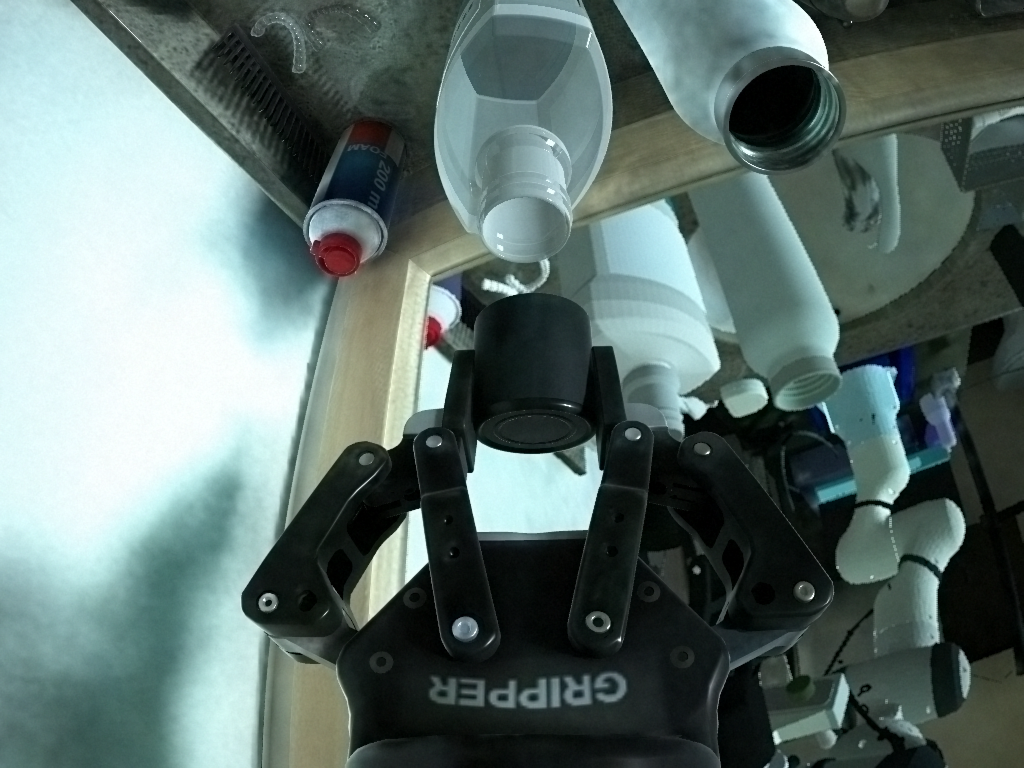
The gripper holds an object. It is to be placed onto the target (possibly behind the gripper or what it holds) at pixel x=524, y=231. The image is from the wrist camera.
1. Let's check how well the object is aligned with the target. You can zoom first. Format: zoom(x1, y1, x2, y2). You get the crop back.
zoom(340, 150, 730, 540)
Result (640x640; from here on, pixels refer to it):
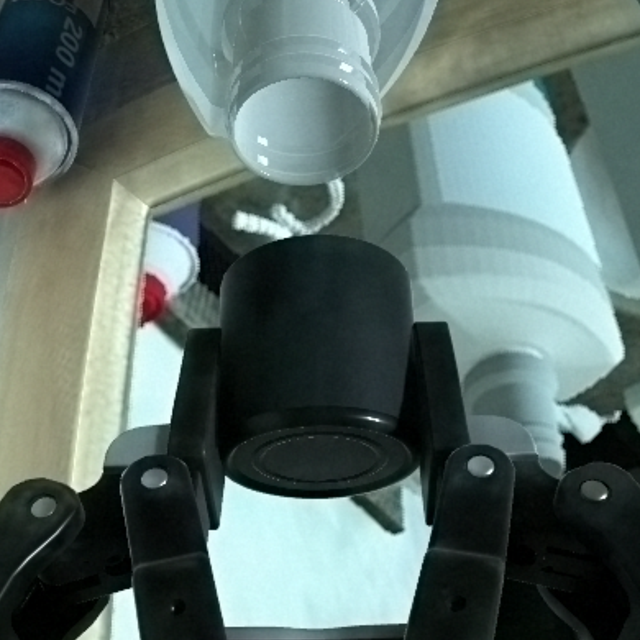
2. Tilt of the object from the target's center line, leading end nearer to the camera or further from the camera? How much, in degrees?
nearer, 5°
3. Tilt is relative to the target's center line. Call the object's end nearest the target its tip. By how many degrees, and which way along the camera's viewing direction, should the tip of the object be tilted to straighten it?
5° away from the camera
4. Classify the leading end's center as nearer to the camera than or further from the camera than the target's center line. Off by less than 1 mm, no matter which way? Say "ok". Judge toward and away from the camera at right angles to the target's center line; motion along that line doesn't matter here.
further
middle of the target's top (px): x=303, y=133
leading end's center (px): x=315, y=290
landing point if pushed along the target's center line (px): x=311, y=185
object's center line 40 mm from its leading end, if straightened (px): x=322, y=454
